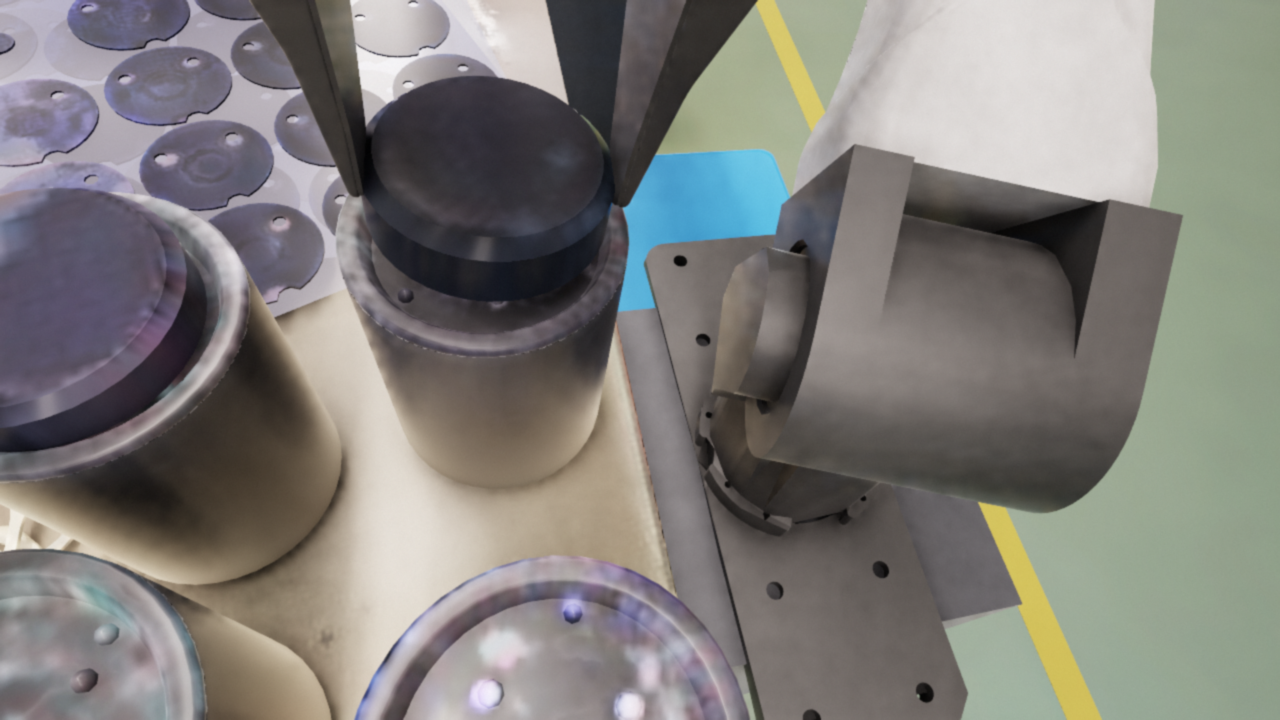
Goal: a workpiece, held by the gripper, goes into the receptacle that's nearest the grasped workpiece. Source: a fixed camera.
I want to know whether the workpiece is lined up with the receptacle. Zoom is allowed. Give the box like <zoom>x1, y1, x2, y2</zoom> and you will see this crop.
<zoom>280, 0, 770, 490</zoom>
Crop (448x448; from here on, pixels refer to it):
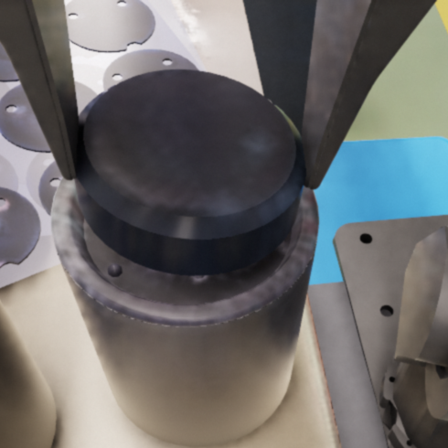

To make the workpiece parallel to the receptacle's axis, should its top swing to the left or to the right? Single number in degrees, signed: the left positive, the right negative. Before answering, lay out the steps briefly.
Lower end at (192, 187)
10 mm back along its center line: (192, 160)
If it were straight, that would be at (190, 161)
The difference has a component of 2.8 px to the right
At about 3.97 px/mm, that's 2.8 / 3.97 = 0.7 mm
Its top leans asin(0.7 / 10) = 4° that way, so its lower end points to the left
Final answer: 4

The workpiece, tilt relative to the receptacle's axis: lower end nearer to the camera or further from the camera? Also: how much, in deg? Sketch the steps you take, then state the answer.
If it were straight, the workpiece would be seen about 41° from end-on
It's seen about 43° from end-on
Its top leans 43 - 41 = 2° further from the camera, so its lower end points nearer to the camera
Final answer: 2° nearer

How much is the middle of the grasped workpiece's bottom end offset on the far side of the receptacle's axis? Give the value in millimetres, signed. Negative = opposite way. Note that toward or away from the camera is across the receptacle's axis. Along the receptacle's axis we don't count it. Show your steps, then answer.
Lower end at (192, 187), receptacle at (189, 207)
Gap along the axis ≈ 4.7 mm
Pushed straight in, it lands at (192, 199)
Its miss has a component of 7.6 px further from the camera
Scale that way ≈ 2.83 px/mm
Offset = 7.6 / 2.83 = 2.7 mm
Final answer: 2.7

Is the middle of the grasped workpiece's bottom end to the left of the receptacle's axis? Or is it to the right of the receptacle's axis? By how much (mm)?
1.2 mm right
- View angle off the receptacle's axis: 40°
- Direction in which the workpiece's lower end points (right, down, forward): [-0.20, 0.52, 0.83]
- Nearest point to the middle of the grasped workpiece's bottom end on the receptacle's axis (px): (188, 195)
